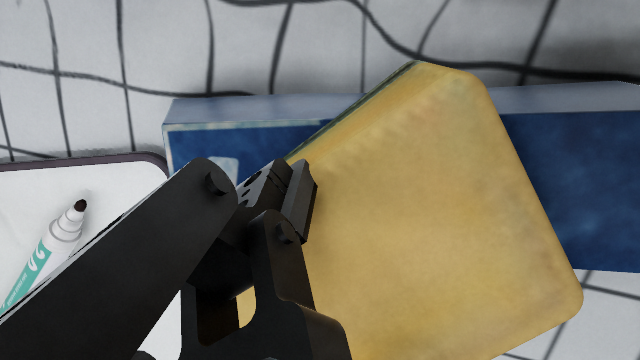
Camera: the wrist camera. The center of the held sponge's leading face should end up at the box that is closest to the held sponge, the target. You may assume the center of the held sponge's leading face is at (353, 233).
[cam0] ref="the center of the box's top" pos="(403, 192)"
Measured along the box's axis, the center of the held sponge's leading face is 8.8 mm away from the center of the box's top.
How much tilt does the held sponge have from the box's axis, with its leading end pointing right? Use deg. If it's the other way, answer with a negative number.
-1
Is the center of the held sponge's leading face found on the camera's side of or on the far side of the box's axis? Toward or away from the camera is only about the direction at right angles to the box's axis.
far side
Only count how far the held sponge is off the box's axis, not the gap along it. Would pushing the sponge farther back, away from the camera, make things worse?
Yes
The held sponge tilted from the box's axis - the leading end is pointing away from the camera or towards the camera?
away
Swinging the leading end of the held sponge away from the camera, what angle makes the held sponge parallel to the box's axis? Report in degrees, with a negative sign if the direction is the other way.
-6
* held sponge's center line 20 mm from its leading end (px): (345, 260)
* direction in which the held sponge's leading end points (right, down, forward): [0.20, -0.32, 0.93]
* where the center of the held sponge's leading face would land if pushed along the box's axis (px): (357, 220)
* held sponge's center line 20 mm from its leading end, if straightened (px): (342, 265)
